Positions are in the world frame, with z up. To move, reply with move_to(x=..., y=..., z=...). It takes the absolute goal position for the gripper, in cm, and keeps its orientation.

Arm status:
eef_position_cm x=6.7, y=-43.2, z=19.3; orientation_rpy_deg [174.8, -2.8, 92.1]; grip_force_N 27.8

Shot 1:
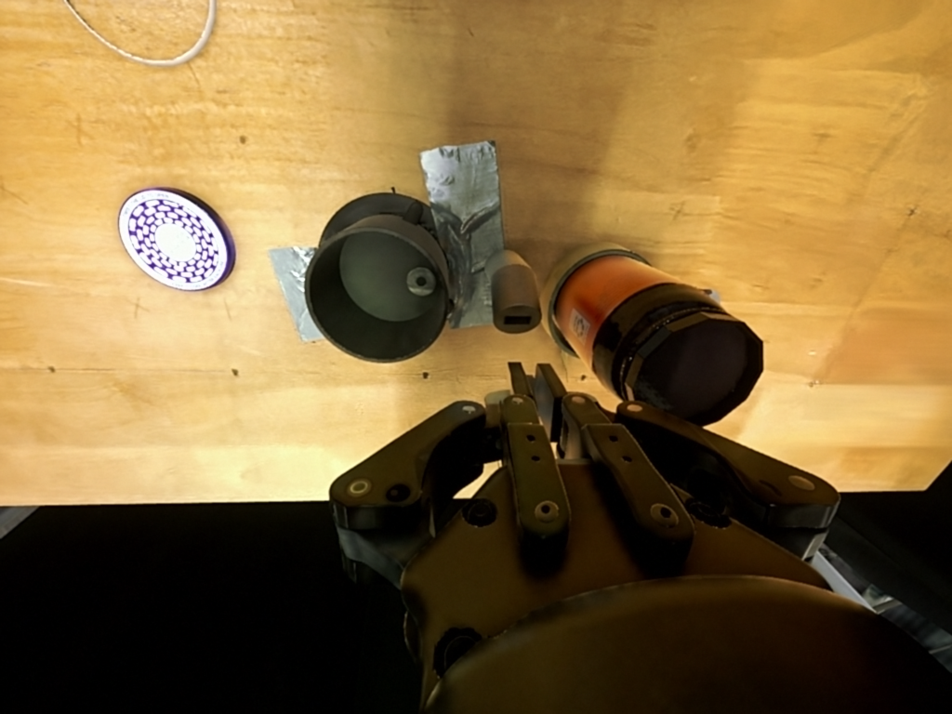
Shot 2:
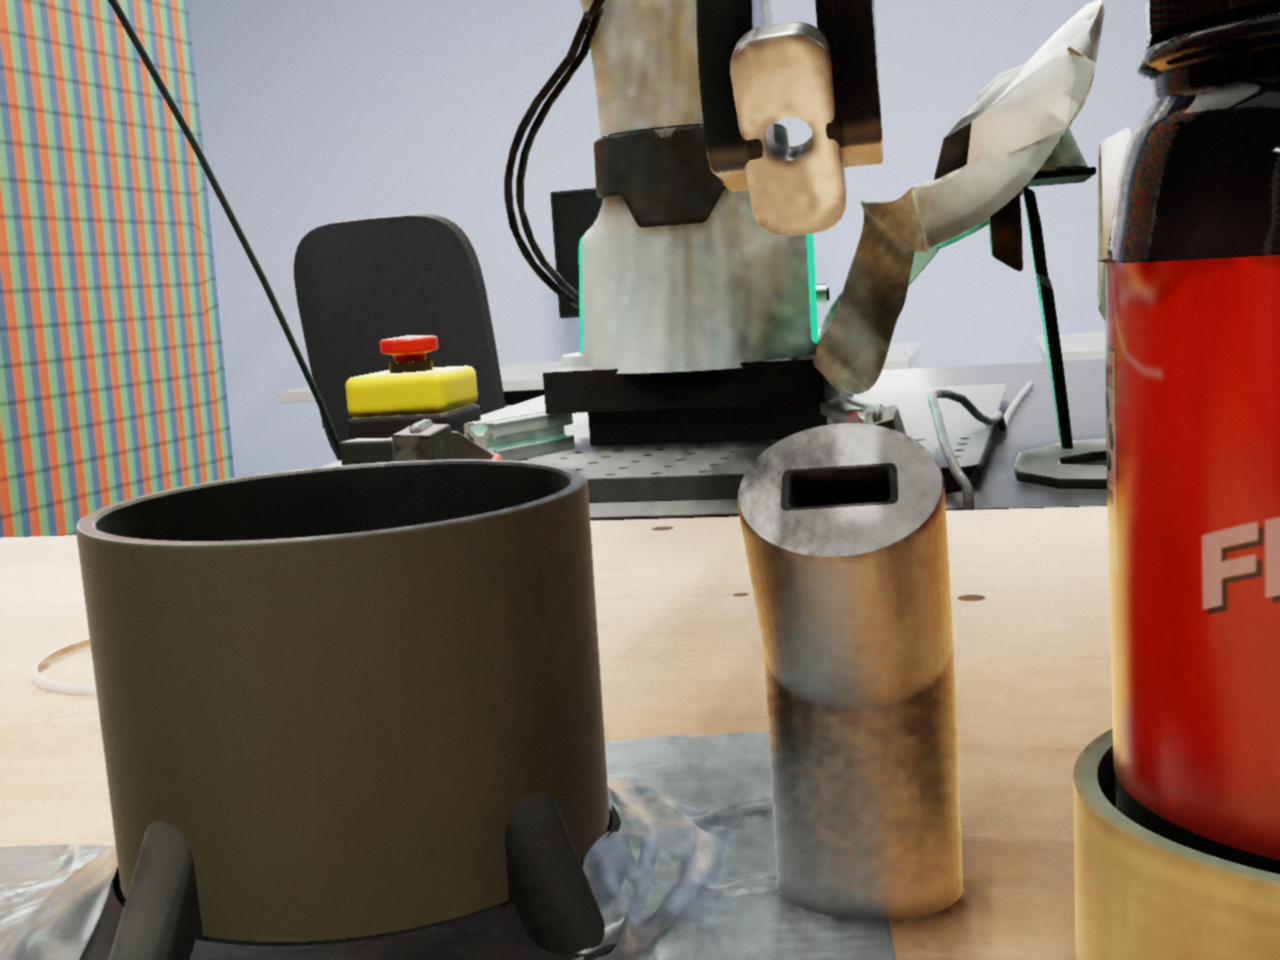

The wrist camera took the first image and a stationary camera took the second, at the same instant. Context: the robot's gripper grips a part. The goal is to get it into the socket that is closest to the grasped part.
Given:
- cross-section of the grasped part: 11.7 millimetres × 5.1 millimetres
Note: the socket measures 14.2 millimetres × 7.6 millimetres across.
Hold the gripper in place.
move_to(x=6.7, y=-43.2, z=19.3)
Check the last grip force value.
27.8 N
